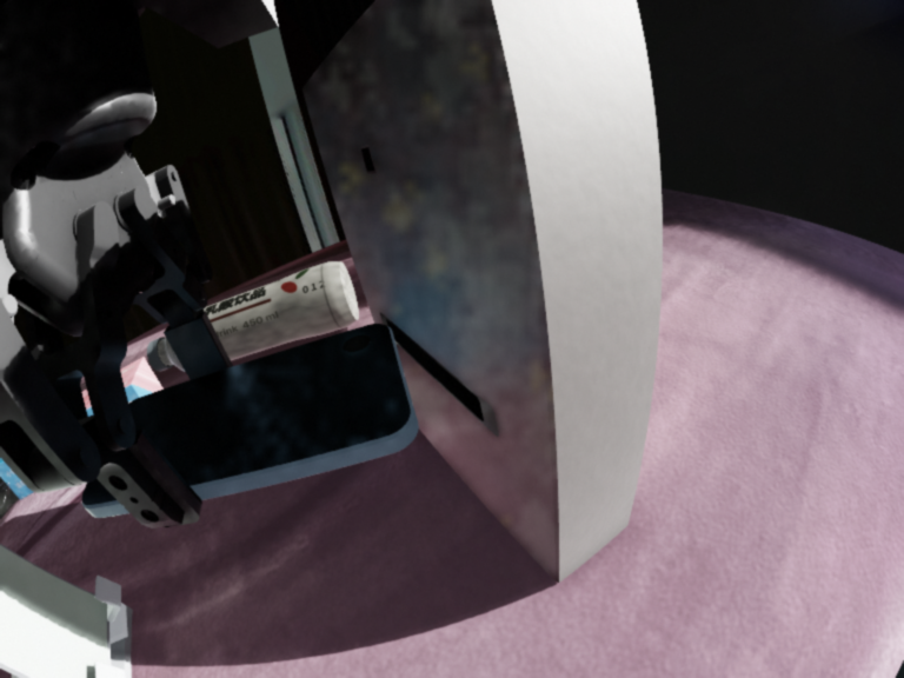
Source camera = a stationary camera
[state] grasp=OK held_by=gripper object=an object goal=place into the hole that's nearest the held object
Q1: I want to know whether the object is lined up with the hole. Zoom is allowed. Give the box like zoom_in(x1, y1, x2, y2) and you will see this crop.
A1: zoom_in(70, 70, 620, 620)
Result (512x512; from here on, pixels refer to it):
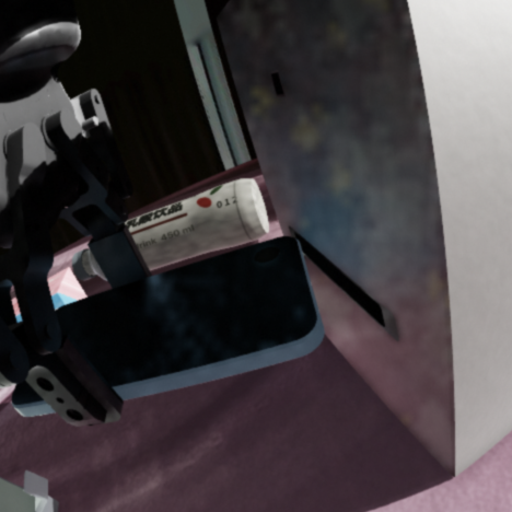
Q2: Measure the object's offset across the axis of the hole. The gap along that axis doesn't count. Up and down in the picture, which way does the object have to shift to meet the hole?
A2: Down
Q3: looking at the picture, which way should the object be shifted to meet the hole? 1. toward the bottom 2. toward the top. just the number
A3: 1
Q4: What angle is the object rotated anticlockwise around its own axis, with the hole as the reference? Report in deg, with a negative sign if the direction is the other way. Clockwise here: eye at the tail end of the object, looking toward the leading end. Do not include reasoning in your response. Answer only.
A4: -3
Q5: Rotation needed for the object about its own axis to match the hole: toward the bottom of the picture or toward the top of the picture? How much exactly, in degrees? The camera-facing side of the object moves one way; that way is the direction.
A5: 3 deg up
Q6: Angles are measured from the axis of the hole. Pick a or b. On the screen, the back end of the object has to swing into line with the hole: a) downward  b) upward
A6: a
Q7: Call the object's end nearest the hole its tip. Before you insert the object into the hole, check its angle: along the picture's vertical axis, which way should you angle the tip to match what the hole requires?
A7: Up
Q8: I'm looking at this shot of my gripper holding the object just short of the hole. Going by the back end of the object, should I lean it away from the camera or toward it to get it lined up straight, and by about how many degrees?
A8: Toward the camera, 12°
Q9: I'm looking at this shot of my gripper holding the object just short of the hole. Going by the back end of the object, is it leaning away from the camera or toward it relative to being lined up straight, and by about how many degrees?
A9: Away from the camera, 12°
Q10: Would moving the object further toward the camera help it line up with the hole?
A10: Yes
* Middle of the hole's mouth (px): (331, 271)
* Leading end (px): (310, 279)
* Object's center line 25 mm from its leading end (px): (251, 297)
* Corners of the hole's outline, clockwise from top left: (293, 230), (380, 305), (385, 329), (299, 249)
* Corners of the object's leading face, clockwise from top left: (297, 235), (302, 249), (328, 339), (322, 323)
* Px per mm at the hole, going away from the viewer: 0.7
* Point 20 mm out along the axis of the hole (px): (286, 294)
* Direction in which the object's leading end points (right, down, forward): [0.95, -0.28, 0.13]
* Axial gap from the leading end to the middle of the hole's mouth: 8.2 mm
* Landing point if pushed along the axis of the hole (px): (328, 270)
